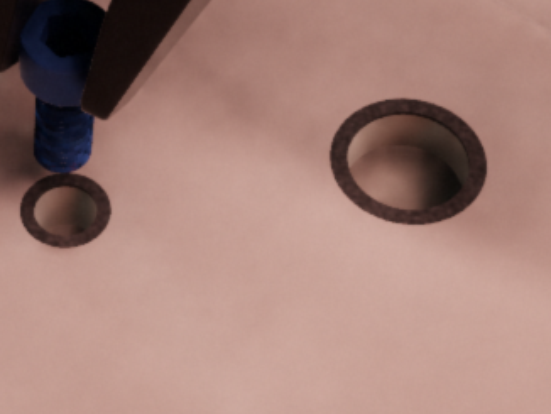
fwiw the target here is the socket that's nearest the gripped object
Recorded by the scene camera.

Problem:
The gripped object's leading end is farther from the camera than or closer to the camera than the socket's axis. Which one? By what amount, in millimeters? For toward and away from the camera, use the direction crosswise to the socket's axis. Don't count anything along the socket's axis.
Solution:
7 mm farther

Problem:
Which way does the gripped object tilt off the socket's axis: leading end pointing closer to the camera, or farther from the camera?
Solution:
Farther

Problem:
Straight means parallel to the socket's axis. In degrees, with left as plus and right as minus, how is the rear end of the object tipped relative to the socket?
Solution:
-3°

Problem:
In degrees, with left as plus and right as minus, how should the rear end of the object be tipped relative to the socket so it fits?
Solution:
+3°

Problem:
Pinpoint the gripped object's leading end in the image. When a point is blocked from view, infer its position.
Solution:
(62, 149)

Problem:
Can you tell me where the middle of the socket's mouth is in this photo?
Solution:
(65, 209)

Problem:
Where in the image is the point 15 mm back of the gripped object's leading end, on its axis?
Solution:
(65, 88)

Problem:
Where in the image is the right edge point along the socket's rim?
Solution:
(97, 208)

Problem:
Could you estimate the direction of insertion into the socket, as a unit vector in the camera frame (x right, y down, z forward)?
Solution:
[0.02, 0.66, 0.75]

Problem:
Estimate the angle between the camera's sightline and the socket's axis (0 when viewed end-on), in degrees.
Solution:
35

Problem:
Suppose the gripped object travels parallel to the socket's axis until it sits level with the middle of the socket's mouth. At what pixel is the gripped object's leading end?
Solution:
(63, 166)
